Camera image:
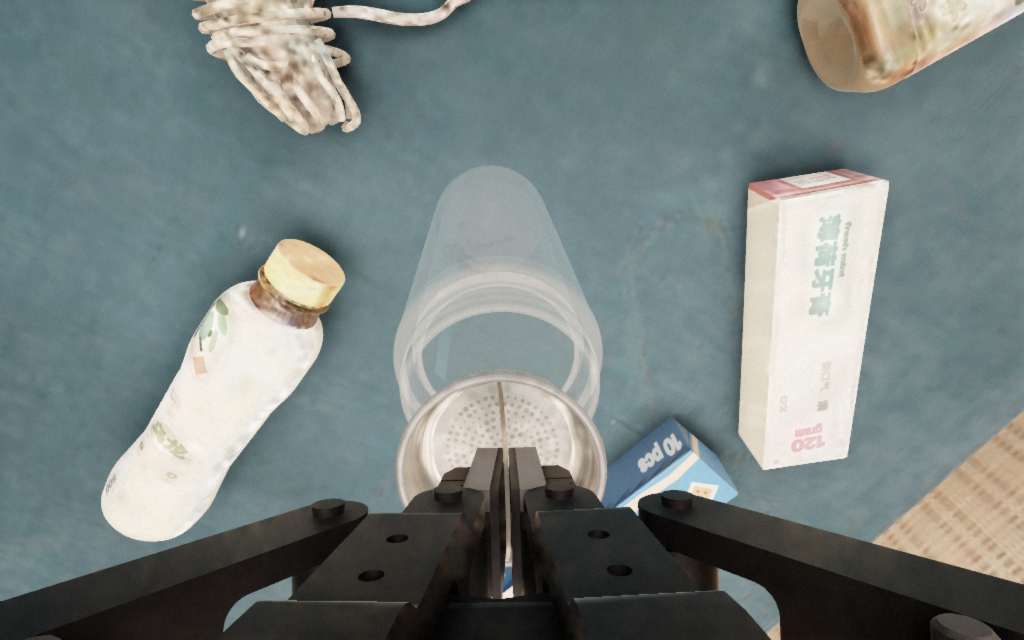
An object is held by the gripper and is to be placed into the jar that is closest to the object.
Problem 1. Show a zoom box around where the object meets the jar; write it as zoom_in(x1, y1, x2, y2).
zoom_in(330, 190, 710, 570)
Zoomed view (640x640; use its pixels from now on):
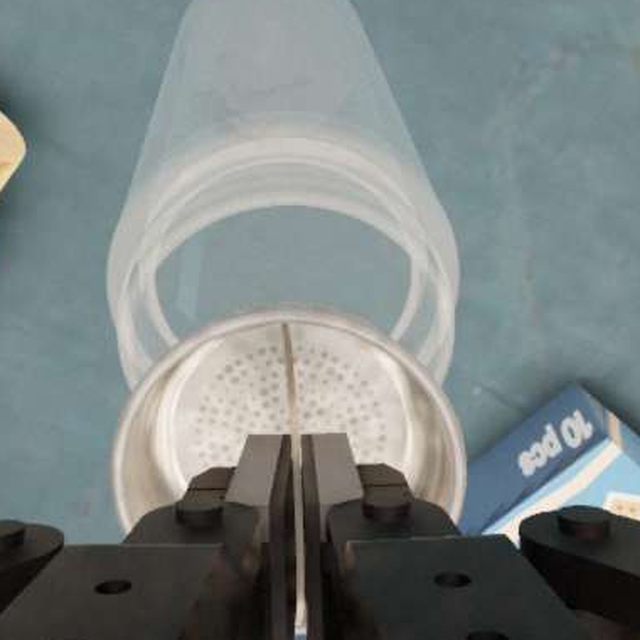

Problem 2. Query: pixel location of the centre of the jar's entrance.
(288, 347)

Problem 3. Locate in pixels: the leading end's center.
(290, 433)

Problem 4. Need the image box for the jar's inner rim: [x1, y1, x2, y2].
[132, 208, 440, 467]

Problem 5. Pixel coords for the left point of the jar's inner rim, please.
(132, 356)

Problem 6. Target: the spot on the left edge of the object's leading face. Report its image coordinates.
(156, 439)

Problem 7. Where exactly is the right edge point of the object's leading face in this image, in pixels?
(424, 427)

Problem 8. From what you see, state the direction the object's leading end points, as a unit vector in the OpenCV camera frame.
[0.00, -0.22, 0.98]

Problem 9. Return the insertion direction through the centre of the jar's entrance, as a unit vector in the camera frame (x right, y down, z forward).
[-0.05, -0.43, 0.90]

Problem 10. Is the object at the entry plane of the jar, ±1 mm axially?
no

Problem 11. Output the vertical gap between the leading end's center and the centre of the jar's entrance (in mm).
15.3 mm

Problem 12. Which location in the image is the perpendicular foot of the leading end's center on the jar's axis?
(291, 400)

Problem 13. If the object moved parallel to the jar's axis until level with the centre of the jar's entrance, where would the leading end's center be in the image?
(287, 378)

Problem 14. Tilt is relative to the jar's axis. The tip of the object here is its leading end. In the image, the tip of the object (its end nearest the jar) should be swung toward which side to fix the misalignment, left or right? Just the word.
left

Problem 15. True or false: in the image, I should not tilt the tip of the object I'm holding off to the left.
False

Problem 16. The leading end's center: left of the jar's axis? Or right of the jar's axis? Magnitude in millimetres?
left, 0.4 mm

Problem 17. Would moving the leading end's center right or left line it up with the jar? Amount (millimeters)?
right, 0.4 mm

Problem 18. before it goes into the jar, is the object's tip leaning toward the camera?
no

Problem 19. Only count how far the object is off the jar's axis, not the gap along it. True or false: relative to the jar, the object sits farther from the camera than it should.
True

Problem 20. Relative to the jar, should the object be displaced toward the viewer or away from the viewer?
Toward the viewer
